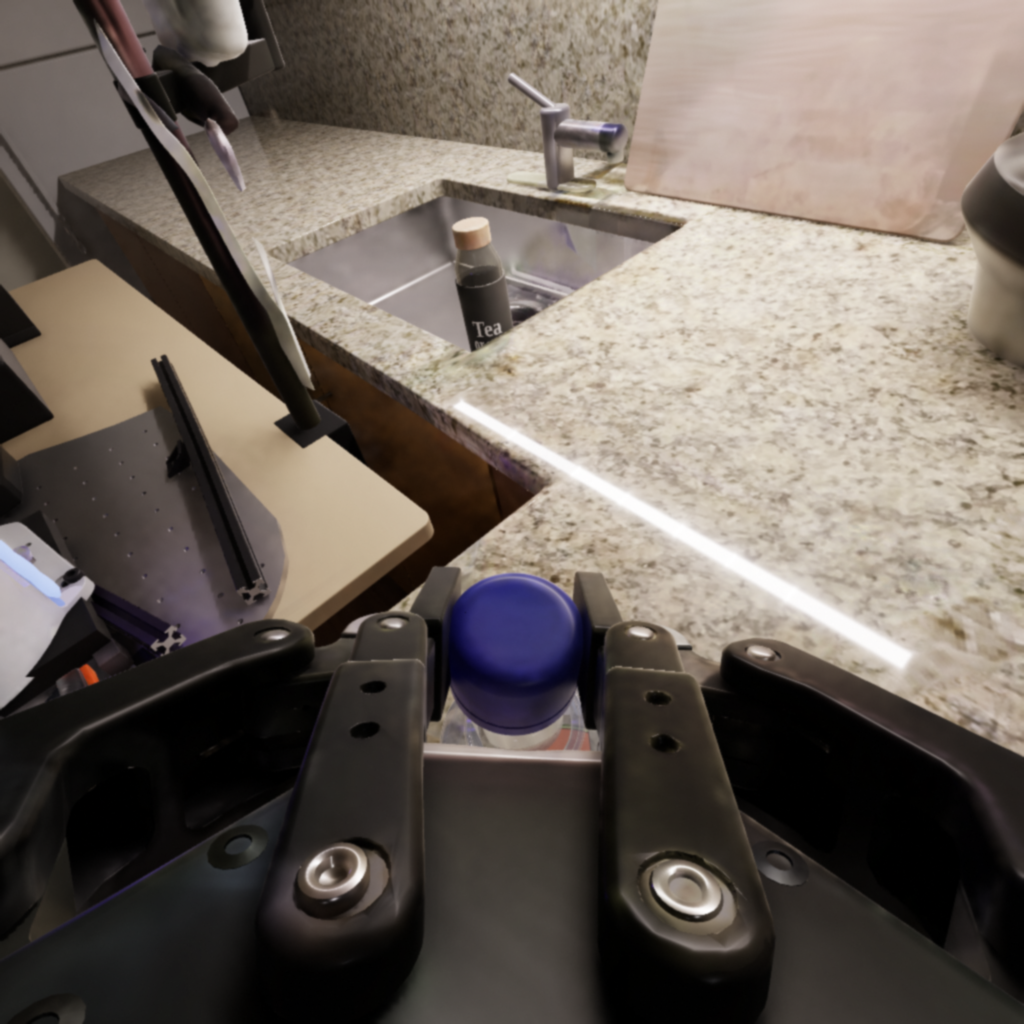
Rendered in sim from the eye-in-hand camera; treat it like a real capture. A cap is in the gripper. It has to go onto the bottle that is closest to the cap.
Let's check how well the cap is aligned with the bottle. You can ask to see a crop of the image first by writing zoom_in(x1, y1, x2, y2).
zoom_in(440, 560, 640, 760)
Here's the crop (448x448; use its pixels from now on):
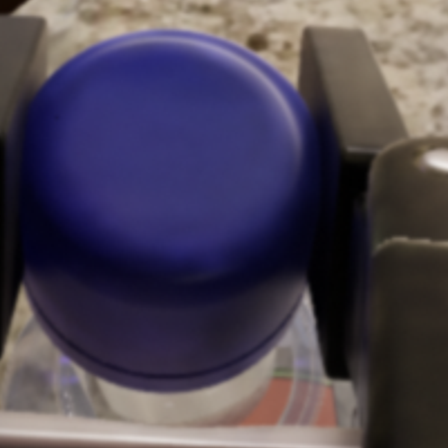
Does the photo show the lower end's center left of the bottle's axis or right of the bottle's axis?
Right
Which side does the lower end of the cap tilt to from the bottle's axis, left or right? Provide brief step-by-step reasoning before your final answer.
Lower end at [164, 250]
20 mm back along its center line: [169, 152]
If it were straight, that would be at [134, 151]
The difference has a component of 32.8 px right
At about 10.35 px/mm, that's 32.8 / 10.35 = 3.2 mm
Its tail end leans asin(3.2 / 20) = 9° that way, so its lower end points left
=> Left
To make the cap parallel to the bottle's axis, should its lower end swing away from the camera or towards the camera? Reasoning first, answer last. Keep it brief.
Lower end at [164, 250]
20 mm back along its center line: [169, 152]
If it were straight, that would be at [134, 151]
The difference has a component of 10.0 px towards the camera
At about 8.82 px/mm, that's 10.0 / 8.82 = 1.1 mm
Its tail end leans asin(1.1 / 20) = 3° that way, so its lower end points away from the camera
=> Towards
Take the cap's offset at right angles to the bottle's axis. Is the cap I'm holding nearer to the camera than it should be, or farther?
It's farther than it should be.
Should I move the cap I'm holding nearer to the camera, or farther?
I should move it nearer.
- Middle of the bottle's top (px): [166, 290]
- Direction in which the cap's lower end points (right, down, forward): [-0.02, 0.68, 0.73]
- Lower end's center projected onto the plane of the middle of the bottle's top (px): [171, 272]
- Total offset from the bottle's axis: 2.2 mm
